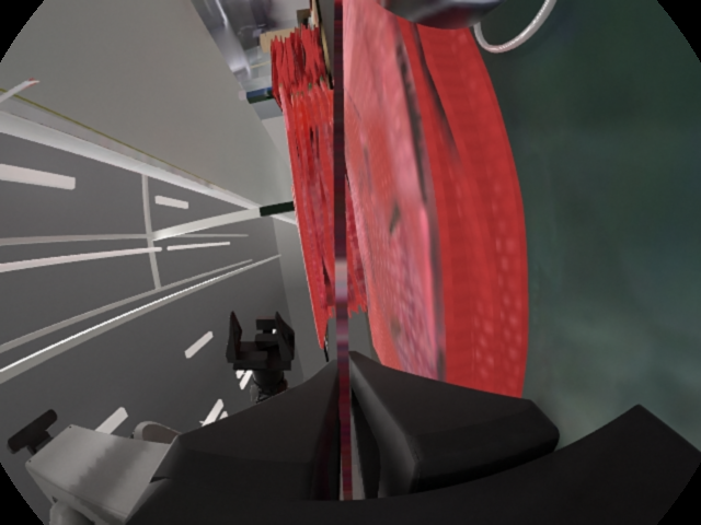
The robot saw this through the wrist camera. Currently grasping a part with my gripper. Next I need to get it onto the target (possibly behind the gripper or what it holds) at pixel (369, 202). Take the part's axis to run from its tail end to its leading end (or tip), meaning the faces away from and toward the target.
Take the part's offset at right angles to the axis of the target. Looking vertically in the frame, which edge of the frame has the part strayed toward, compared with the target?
The bottom edge
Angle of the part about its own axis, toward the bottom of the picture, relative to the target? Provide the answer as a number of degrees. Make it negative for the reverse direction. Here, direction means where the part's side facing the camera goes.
-7
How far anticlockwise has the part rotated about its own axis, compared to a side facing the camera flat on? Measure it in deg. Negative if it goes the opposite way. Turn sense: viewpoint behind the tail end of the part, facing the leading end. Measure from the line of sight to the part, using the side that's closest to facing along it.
2
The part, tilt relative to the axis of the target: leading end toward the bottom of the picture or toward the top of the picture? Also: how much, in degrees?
down, 8°
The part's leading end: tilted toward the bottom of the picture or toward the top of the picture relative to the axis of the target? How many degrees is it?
down, 8°
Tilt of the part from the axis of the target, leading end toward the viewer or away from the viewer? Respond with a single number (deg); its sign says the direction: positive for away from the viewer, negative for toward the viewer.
-1
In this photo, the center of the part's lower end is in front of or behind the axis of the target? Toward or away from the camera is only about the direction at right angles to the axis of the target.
in front
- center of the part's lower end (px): (341, 259)
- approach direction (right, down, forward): [0.99, -0.16, 0.06]
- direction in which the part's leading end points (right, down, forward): [1.00, -0.02, 0.05]
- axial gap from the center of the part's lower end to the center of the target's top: 22.8 mm
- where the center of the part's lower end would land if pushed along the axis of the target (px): (380, 253)
